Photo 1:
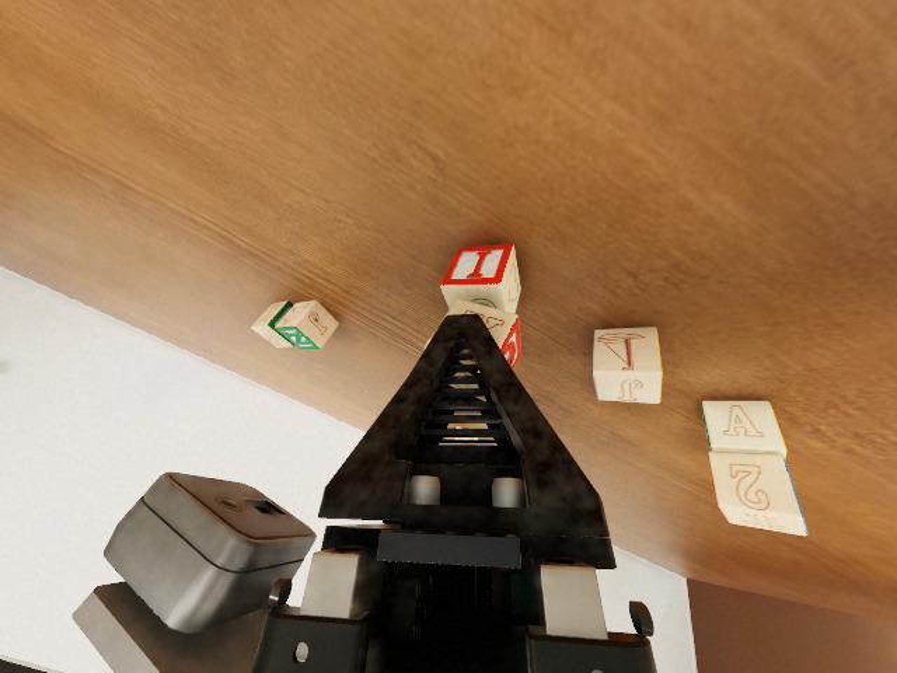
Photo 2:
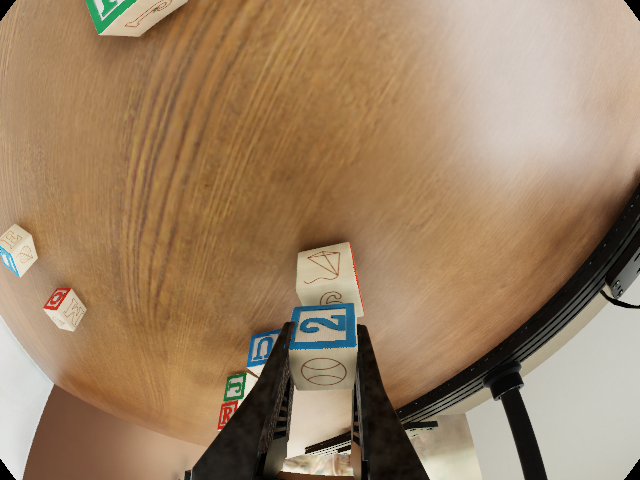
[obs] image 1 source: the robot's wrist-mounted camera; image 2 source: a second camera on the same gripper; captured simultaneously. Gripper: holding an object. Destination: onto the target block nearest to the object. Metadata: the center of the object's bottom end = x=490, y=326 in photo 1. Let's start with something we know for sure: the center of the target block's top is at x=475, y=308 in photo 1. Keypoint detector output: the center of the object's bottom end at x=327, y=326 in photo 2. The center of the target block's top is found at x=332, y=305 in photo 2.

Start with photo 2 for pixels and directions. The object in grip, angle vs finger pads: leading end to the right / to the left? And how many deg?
0°
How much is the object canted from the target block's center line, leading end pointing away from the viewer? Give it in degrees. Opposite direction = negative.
13
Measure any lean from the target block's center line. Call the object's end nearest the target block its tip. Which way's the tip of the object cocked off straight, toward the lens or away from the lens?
Away
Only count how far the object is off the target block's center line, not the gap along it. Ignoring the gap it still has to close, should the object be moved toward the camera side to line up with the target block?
Yes
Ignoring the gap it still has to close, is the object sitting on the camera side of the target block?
No
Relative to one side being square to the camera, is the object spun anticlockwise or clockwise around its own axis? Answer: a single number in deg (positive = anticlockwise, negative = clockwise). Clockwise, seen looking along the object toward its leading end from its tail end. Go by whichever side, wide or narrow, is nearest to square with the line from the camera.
11
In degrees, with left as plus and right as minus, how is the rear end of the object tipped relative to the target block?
+5°
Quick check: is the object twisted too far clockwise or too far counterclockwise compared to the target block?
clockwise
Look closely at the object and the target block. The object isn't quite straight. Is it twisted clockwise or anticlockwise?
clockwise
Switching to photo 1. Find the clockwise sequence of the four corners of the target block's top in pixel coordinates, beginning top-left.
x=438, y=285, x=501, y=283, x=511, y=330, x=456, y=327
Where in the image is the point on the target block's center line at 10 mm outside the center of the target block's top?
x=470, y=323
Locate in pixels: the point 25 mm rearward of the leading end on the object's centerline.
x=465, y=369
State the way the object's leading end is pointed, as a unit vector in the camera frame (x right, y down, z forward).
[0.50, -0.76, 0.42]
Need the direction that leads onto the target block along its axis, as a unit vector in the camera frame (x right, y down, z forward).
[0.31, -0.76, 0.56]
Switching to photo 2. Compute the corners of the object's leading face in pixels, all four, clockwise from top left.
x=292, y=305, x=354, y=300, x=358, y=345, x=303, y=348
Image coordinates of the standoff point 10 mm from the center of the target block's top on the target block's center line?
x=333, y=320
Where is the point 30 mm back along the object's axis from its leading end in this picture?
x=323, y=372
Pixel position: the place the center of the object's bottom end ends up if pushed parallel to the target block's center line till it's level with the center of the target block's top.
x=326, y=316
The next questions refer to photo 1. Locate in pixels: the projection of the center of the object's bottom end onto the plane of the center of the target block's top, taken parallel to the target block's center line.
x=494, y=315
